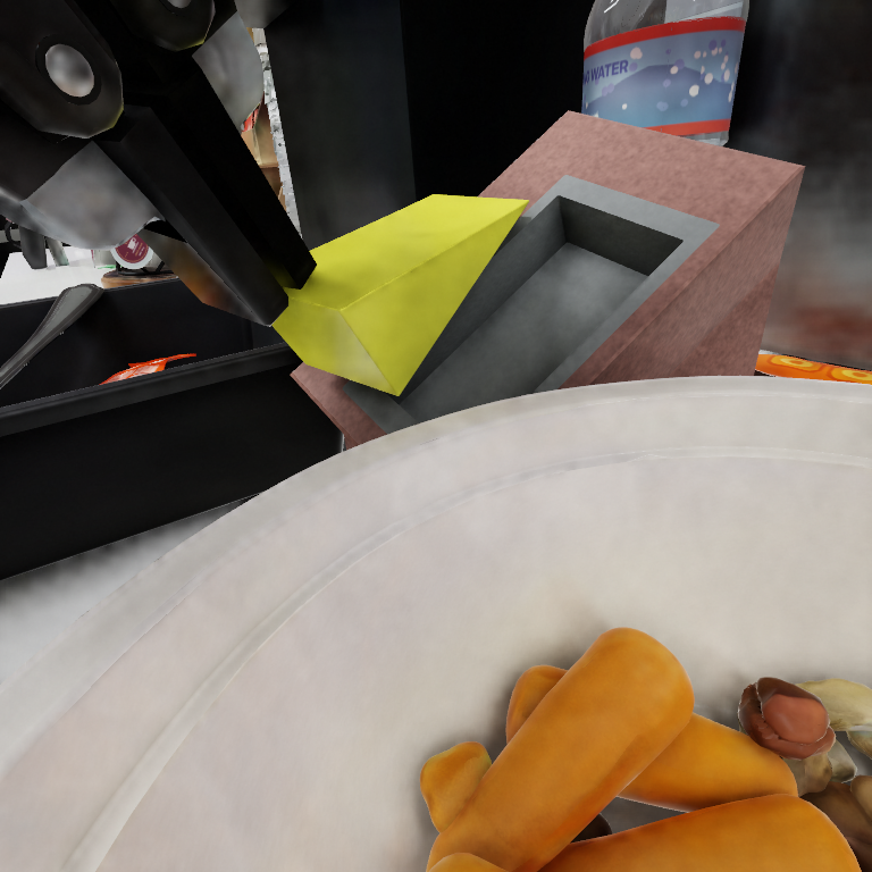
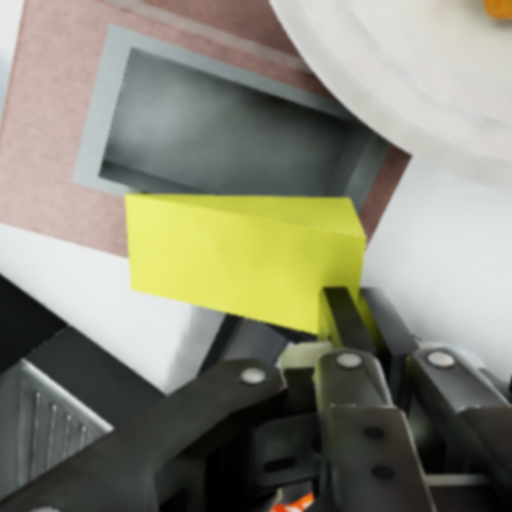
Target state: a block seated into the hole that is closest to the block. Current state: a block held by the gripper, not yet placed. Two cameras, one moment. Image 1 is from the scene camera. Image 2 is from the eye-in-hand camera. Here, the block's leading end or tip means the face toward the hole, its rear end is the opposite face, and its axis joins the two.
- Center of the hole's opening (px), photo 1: (515, 313)
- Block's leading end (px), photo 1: (418, 282)
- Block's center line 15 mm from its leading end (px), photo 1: (394, 231)
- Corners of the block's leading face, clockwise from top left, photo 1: (433, 195), (530, 202), (399, 398), (305, 364)
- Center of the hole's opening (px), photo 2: (233, 153)
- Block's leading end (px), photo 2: (236, 245)
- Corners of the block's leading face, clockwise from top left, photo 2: (125, 193), (350, 197), (339, 293), (130, 289)
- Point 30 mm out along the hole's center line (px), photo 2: (242, 192)
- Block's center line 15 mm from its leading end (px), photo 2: (236, 269)
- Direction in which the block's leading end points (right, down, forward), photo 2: [0.02, -0.48, 0.87]
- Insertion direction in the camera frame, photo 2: [-0.04, -0.49, 0.87]
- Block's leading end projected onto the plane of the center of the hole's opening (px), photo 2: (234, 236)
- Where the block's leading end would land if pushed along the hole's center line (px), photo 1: (428, 299)
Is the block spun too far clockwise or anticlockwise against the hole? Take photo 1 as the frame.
anticlockwise
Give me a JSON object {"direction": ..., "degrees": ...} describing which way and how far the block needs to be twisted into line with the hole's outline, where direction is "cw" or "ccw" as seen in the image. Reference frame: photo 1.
{"direction": "cw", "degrees": 18}
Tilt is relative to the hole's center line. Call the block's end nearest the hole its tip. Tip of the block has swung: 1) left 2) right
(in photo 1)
1
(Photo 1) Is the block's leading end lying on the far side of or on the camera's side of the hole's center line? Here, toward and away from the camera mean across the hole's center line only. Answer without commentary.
Far side
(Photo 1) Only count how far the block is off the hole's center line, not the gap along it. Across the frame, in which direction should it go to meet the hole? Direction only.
right
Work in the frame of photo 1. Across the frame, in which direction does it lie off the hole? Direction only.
left
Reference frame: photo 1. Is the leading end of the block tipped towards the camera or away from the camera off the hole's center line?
Towards
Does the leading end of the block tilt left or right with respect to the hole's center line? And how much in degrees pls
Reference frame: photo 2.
3 degrees right
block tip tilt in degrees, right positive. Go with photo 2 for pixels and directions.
3
